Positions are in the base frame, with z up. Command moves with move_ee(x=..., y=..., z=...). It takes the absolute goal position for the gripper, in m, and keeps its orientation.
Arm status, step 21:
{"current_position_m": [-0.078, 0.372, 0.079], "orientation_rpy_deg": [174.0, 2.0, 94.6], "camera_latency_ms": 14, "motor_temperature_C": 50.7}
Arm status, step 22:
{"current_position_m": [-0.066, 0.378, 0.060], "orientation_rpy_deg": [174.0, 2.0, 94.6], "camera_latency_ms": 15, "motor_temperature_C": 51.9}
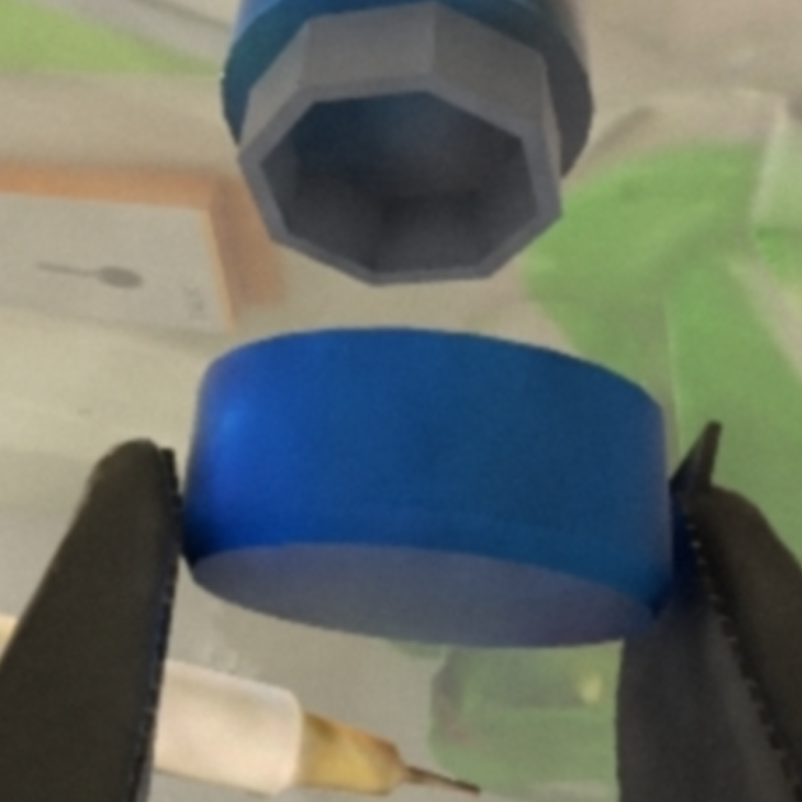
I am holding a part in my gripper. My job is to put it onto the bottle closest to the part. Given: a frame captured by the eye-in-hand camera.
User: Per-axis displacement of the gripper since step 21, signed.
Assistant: [0.012, 0.006, -0.019]
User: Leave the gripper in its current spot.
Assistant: move_ee(x=-0.066, y=0.378, z=0.060)
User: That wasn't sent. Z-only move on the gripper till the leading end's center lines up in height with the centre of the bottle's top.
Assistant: move_ee(x=-0.066, y=0.378, z=0.046)
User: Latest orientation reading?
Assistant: [174.0, 2.0, 94.6]
